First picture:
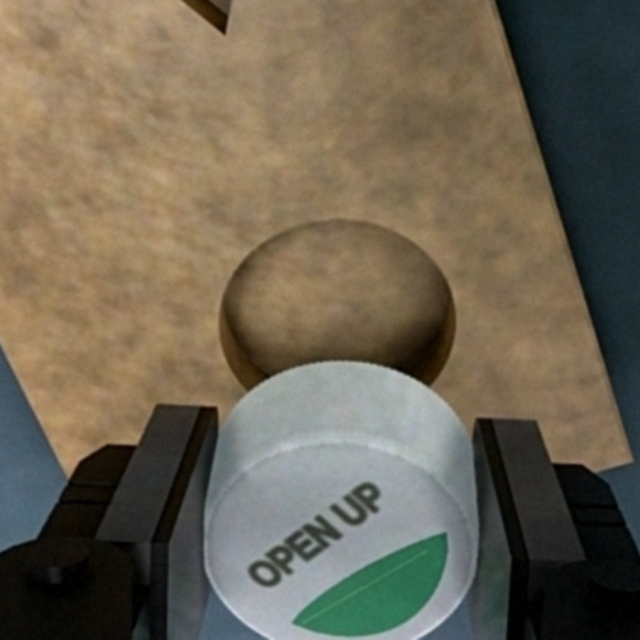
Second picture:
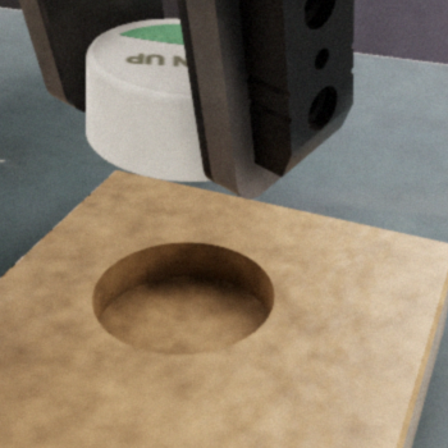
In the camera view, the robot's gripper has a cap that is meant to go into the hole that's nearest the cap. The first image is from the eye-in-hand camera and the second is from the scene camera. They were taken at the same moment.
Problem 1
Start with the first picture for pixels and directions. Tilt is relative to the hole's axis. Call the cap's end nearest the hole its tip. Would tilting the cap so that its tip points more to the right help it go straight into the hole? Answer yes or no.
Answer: no
